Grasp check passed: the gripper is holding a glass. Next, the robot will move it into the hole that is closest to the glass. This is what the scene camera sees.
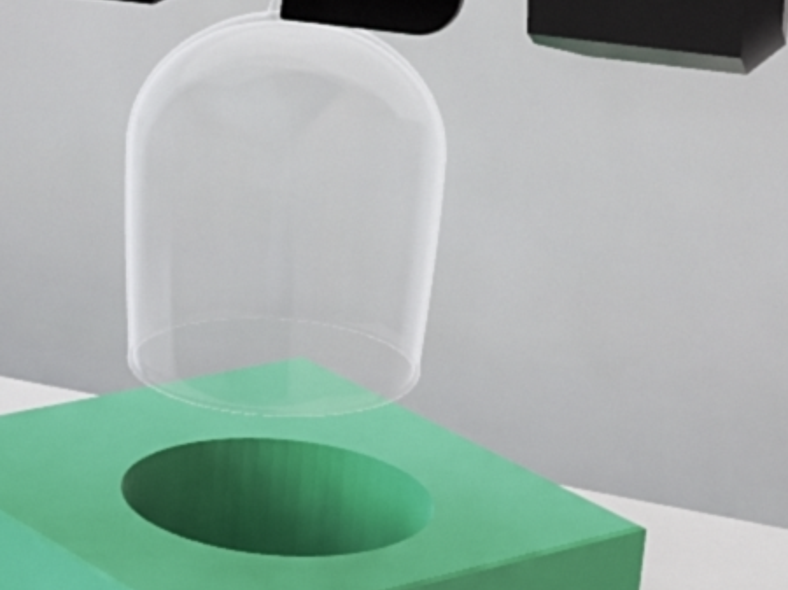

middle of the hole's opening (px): [278, 494]
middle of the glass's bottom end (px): [273, 366]
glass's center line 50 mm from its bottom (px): [290, 109]
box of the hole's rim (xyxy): [121, 437, 434, 556]
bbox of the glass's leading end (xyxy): [127, 317, 419, 419]
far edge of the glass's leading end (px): [278, 318]
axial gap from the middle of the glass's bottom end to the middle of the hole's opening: 23.7 mm
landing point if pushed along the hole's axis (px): [264, 484]
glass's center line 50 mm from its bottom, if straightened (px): [295, 108]
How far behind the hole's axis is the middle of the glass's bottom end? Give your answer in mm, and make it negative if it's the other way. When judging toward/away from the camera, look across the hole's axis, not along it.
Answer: 4.5
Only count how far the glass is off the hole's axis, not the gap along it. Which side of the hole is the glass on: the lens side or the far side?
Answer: the far side
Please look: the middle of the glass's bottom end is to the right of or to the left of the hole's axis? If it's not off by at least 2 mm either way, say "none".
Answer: left
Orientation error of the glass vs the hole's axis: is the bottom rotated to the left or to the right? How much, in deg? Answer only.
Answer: right, 1°
